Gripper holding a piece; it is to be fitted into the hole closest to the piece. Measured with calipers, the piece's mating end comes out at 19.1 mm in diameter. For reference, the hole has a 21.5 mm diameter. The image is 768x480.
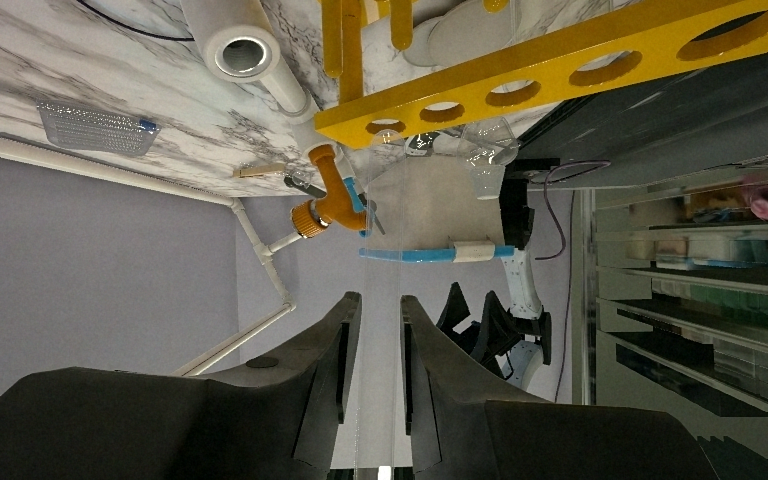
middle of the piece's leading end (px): [388, 131]
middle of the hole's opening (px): [385, 128]
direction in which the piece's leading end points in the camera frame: [0.04, -1.00, 0.09]
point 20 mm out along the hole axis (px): [386, 164]
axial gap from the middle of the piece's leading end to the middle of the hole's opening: 3 mm
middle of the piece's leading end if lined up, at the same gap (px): [385, 133]
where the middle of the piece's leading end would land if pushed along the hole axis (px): [388, 126]
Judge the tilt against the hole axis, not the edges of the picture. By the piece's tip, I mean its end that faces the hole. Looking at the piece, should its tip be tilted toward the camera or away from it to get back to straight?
toward
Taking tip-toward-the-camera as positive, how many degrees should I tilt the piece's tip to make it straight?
5 degrees
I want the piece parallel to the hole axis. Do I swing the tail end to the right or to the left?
right
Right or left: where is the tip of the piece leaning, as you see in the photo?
right
